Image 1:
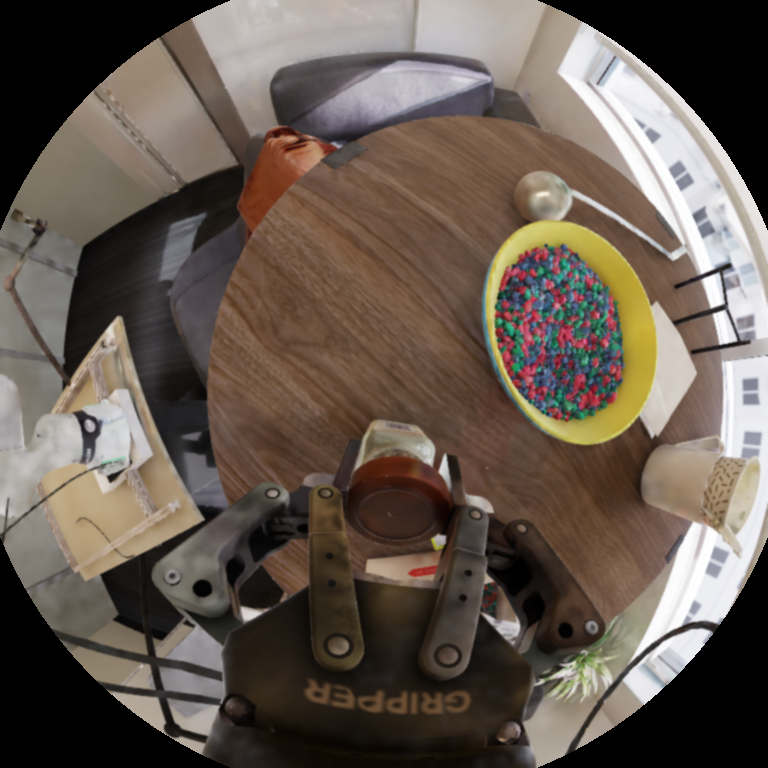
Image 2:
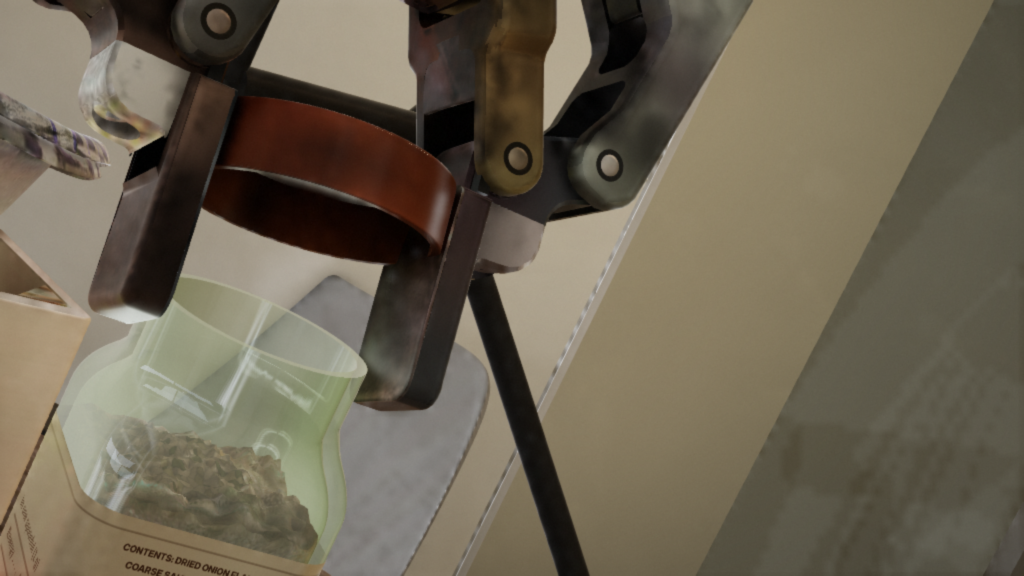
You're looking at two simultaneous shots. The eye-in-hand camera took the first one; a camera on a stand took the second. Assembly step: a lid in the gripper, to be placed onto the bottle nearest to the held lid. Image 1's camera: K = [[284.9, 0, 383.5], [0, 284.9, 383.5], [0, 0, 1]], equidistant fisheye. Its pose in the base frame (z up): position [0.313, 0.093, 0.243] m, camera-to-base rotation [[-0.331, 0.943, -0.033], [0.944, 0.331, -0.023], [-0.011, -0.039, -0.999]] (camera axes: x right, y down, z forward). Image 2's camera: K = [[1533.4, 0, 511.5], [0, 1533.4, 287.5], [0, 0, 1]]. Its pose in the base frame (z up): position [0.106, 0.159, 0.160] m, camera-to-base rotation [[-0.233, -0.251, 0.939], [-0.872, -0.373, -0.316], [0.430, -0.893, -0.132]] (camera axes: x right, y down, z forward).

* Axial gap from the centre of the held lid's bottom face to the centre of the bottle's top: 19.2 mm
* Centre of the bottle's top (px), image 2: x=262, y=323

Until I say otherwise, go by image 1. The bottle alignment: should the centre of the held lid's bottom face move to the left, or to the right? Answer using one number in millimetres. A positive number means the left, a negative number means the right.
0.2
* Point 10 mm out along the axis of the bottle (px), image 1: x=396, y=488
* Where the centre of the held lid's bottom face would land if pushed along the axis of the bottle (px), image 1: x=396, y=483
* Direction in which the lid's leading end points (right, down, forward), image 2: [-0.24, 0.94, -0.24]
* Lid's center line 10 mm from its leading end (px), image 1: x=396, y=512

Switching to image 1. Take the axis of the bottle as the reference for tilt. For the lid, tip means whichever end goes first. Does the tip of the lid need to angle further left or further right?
Further left

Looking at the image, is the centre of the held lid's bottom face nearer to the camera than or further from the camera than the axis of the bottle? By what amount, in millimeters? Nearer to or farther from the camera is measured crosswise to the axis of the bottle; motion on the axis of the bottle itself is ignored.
0.5 mm further
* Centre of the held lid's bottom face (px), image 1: x=397, y=496
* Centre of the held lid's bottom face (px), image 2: x=307, y=218
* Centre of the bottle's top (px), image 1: x=395, y=482

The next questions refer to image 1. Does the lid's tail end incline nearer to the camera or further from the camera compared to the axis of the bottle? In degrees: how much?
23° further

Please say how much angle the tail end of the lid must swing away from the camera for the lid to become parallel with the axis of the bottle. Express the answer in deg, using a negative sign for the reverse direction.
-23
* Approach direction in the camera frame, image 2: [-0.43, 0.89, 0.13]
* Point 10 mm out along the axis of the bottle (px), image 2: x=286, y=270
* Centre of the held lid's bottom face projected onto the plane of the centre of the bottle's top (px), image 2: x=259, y=322
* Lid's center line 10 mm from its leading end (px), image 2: x=323, y=163
